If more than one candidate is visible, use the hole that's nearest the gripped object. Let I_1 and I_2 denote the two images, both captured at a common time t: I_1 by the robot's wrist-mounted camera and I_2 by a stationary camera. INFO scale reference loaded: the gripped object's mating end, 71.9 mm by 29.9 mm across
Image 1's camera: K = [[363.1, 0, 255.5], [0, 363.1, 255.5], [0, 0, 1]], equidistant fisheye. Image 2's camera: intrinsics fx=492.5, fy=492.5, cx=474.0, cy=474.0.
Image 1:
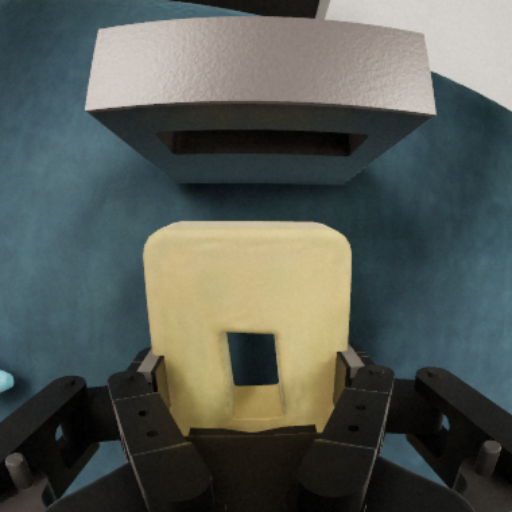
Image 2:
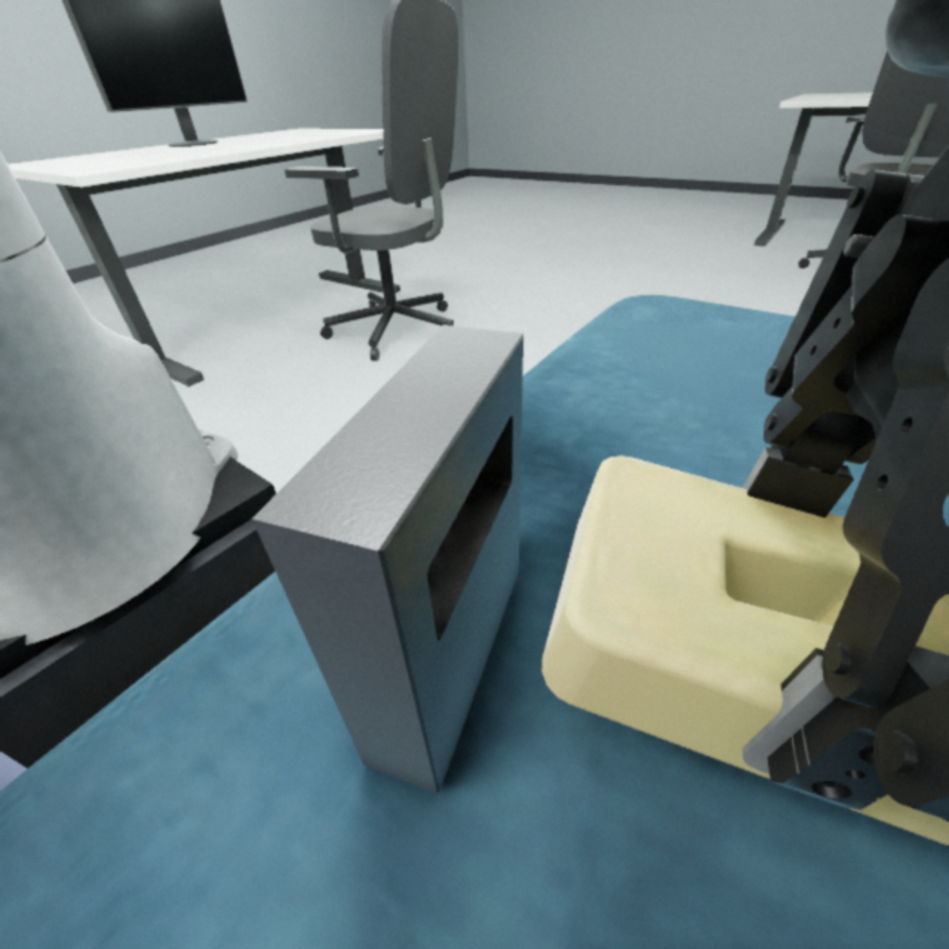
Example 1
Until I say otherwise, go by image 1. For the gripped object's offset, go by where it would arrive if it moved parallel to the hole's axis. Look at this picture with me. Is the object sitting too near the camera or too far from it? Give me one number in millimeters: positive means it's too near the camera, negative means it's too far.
-2.6 mm
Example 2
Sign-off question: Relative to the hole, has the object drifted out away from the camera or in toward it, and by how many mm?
Out away from the camera, 2.6 mm
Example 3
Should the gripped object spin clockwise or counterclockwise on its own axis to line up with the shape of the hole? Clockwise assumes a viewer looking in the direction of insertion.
counterclockwise
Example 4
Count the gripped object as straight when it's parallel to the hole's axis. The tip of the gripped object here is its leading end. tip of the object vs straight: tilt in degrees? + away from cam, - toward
-9°
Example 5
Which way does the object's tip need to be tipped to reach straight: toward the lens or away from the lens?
Away from the lens, by 9°.
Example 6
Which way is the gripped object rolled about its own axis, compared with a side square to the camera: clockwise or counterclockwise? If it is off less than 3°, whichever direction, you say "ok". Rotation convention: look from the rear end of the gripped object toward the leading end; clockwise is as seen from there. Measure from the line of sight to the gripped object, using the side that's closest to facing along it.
ok
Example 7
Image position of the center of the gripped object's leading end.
(247, 224)
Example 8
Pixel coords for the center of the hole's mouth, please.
(261, 143)
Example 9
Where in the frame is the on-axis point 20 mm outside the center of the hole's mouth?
(261, 196)
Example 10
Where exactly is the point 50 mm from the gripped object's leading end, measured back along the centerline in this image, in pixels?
(247, 350)
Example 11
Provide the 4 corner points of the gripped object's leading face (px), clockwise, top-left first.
(152, 228), (170, 221), (324, 221), (342, 229)
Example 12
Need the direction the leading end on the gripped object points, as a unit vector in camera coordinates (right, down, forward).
[0.01, -0.98, -0.18]
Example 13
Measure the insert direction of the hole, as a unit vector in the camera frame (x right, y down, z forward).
[0.01, -1.00, -0.02]
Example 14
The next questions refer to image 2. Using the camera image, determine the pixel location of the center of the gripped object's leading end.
(573, 555)
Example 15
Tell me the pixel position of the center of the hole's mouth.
(479, 516)
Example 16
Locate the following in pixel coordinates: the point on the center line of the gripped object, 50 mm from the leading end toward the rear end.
(753, 616)
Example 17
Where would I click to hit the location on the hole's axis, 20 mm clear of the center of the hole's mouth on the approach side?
(543, 529)
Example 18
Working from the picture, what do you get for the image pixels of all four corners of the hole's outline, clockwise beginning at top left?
(512, 412), (512, 481), (437, 645), (426, 571)
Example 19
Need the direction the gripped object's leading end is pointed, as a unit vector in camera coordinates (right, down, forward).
[-0.94, -0.30, 0.18]
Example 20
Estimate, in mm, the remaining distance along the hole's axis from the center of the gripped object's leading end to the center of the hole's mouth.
30.0 mm
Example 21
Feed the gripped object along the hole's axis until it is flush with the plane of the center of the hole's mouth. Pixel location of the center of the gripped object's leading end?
(474, 532)
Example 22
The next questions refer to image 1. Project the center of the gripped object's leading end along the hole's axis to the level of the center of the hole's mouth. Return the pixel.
(248, 144)
